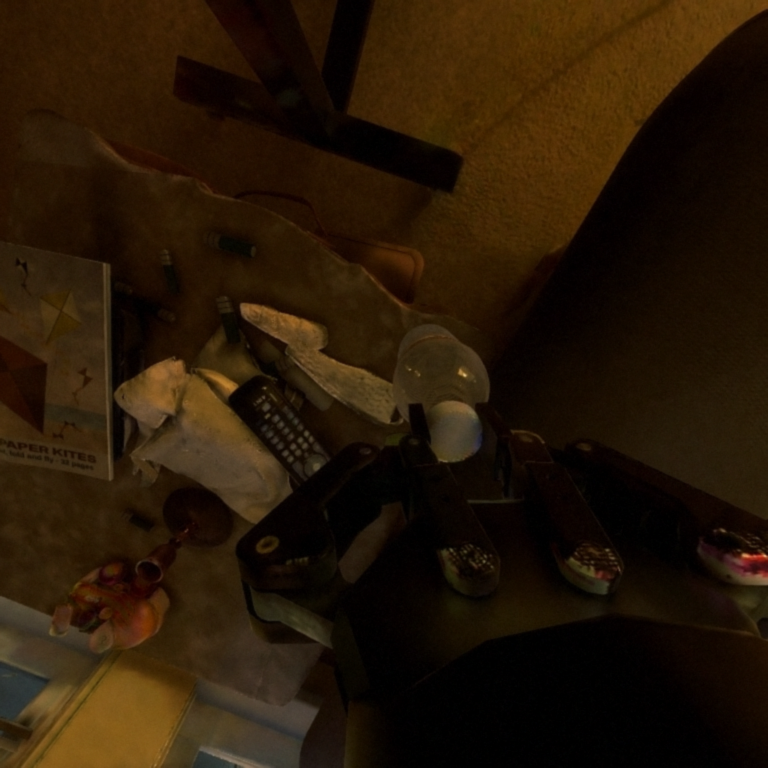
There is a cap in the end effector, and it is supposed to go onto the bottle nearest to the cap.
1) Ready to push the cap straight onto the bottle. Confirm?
No. Swing the cap's rear end 8.9° towards the camera, pivoting on its leading end. Move the cap 1.9 mm right. Then slide it straight on.
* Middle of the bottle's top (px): [448, 410]
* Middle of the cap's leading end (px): [449, 426]
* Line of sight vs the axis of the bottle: 20.8°
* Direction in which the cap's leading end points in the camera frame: [0.00, -0.40, 0.92]
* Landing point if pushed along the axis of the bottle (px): [445, 413]
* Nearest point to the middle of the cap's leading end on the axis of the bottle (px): [453, 424]
